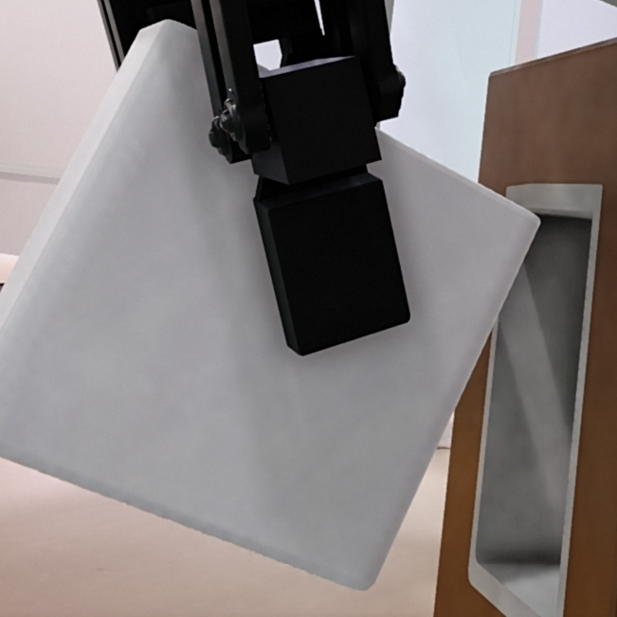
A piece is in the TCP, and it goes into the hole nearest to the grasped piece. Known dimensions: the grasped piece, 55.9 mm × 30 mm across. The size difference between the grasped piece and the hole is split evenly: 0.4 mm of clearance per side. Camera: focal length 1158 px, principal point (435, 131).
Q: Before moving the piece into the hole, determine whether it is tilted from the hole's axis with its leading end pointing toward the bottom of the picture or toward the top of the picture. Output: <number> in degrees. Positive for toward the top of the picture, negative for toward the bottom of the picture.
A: -18.5
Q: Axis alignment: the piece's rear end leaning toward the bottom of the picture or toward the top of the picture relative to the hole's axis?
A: up
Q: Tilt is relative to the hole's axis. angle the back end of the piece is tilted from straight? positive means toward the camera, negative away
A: +8.3°
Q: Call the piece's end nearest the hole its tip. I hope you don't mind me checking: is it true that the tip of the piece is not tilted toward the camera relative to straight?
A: Yes
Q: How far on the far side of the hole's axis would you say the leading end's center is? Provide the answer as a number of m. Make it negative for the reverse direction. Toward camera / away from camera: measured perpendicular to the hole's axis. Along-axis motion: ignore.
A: 0.0025
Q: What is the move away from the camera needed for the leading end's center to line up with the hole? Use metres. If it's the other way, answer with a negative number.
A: -0.0025
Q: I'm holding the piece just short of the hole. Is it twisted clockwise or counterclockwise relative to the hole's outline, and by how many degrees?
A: Clockwise, 3.1 degrees.
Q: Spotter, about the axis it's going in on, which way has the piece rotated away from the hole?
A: Clockwise
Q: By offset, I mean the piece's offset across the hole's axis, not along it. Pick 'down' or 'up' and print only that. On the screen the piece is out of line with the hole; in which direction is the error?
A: up
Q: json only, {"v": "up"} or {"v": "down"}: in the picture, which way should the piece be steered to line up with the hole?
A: {"v": "down"}
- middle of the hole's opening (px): (529, 396)
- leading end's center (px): (427, 383)
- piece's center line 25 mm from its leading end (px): (281, 316)
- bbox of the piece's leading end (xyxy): [318, 207, 548, 598]
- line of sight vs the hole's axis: 66.1°
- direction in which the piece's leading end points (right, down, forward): [0.82, 0.45, 0.35]
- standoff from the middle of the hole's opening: 0.0153 m
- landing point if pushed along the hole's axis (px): (523, 389)
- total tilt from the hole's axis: 20.2°
